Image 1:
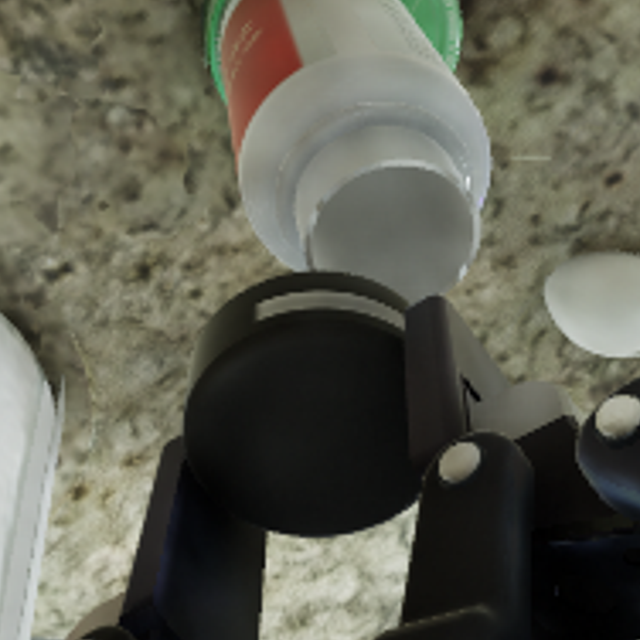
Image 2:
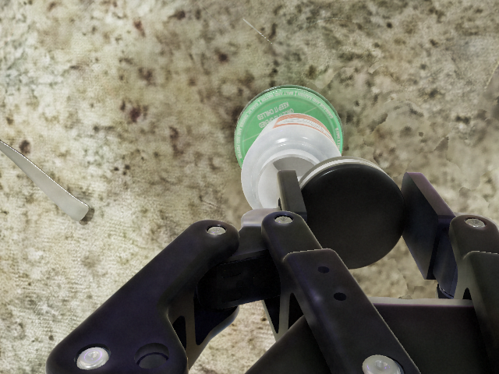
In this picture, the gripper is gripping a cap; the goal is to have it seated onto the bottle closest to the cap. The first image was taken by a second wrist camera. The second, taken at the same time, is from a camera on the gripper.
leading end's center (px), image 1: (315,375)
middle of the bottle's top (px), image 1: (393,239)
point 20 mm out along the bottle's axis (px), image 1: (420,307)
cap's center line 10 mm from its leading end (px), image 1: (318,419)
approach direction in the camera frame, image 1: [-0.12, -0.38, 0.92]
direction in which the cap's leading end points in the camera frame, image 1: [-0.02, -0.38, 0.93]
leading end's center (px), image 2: (343,206)
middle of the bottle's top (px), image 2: (291,190)
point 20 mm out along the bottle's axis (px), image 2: (290,203)
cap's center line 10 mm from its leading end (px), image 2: (347,215)
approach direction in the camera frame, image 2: [0.11, -0.24, 0.97]
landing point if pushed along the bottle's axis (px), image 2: (338,192)
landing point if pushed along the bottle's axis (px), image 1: (299,298)
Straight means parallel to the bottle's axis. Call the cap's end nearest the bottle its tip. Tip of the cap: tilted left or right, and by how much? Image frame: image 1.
Right by 5.3°
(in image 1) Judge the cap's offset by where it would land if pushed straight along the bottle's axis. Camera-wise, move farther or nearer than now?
Nearer
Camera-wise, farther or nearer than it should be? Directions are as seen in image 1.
Farther
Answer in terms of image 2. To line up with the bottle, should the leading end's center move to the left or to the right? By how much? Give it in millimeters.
left, 19.9 mm
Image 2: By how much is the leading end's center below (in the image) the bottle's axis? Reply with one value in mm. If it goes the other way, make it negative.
0.6
